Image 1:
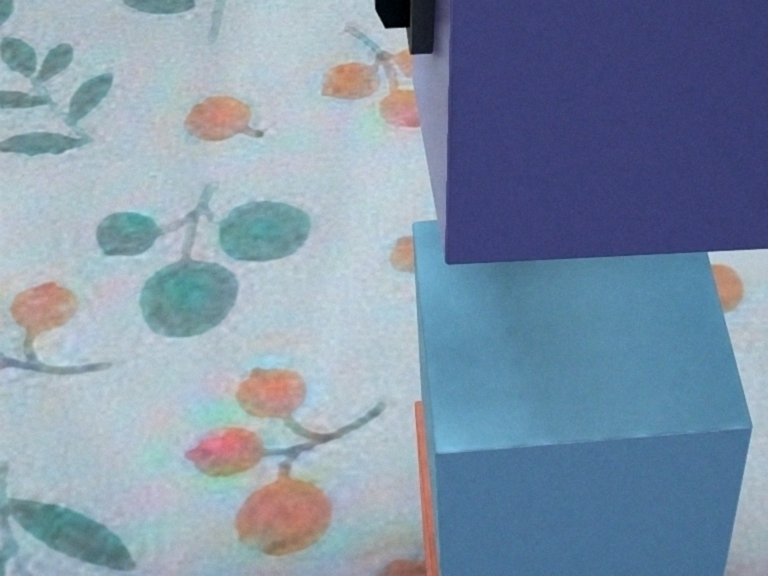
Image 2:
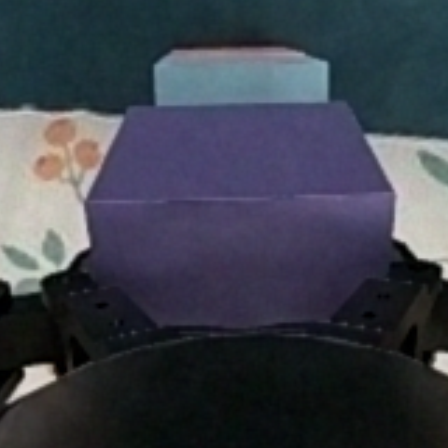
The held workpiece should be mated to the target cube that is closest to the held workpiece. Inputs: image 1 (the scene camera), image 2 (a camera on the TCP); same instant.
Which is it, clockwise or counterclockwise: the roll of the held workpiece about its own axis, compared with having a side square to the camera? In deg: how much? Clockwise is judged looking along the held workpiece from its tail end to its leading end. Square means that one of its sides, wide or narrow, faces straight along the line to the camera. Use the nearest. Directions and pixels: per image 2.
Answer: counterclockwise, 1 degree
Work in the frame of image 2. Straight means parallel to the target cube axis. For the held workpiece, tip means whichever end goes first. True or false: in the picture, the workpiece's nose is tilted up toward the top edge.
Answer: True
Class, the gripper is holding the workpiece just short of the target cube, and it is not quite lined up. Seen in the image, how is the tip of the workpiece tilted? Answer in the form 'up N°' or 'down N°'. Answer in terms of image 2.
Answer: up 10°
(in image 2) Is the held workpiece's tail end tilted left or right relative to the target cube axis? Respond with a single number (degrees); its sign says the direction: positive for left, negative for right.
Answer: 3
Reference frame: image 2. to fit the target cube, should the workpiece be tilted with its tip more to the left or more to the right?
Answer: left
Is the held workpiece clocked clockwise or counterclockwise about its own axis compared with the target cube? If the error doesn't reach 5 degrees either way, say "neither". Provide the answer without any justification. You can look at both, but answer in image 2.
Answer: neither
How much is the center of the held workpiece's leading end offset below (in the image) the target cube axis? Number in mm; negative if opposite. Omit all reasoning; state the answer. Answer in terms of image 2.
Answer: 10.0
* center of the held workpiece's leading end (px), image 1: (590, 159)
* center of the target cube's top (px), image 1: (572, 317)
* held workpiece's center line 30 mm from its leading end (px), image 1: (600, 39)
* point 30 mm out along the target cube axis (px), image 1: (576, 228)
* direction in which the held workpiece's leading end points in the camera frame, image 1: [0.00, 0.79, 0.62]
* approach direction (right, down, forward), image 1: [0.05, 0.66, 0.75]
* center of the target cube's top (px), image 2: (243, 149)
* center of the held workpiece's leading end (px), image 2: (240, 200)
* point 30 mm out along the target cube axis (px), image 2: (249, 165)
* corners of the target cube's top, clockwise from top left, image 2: (153, 64), (329, 61), (327, 228), (160, 234)
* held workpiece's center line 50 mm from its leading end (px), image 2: (241, 281)
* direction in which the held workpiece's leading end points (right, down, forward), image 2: [0.00, -0.38, 0.92]
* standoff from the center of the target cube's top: 40.8 mm
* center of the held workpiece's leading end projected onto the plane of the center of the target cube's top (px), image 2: (233, 173)
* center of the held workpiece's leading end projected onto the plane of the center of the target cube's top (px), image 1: (583, 283)
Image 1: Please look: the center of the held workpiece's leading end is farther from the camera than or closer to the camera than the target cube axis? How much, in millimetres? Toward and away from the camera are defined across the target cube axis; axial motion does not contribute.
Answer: farther, 10.5 mm
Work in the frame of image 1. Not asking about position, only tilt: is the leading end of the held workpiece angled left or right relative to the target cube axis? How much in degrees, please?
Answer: left, 2 degrees
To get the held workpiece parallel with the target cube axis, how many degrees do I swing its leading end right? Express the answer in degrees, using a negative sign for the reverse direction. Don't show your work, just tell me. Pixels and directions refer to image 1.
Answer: 2
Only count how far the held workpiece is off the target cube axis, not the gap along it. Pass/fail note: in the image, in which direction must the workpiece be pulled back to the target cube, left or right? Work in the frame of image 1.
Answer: Left
